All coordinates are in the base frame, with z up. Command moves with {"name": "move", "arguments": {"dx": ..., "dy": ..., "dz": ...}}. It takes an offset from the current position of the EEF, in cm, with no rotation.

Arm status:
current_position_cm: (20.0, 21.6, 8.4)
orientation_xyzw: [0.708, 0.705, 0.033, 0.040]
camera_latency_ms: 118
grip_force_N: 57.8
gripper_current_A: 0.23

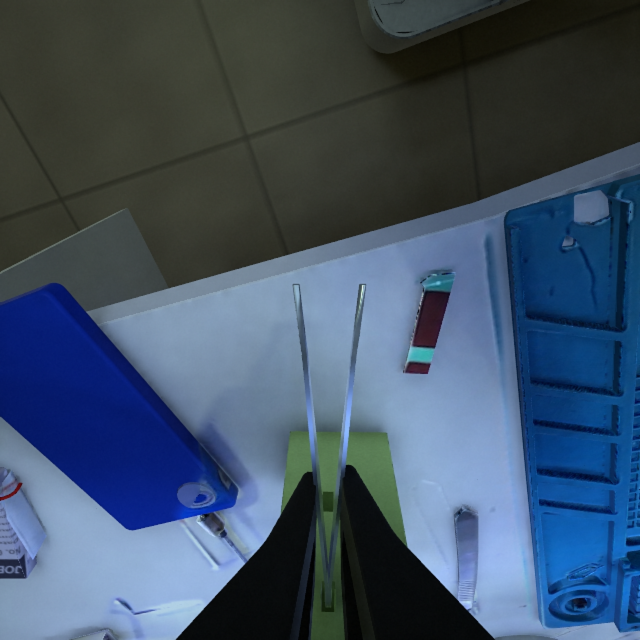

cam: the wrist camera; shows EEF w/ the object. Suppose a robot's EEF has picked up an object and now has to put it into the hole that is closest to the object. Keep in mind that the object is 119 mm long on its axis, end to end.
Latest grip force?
57.8 N
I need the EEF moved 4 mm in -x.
{"name": "move", "arguments": {"dx": -0.4, "dy": 0.0, "dz": 0.0}}
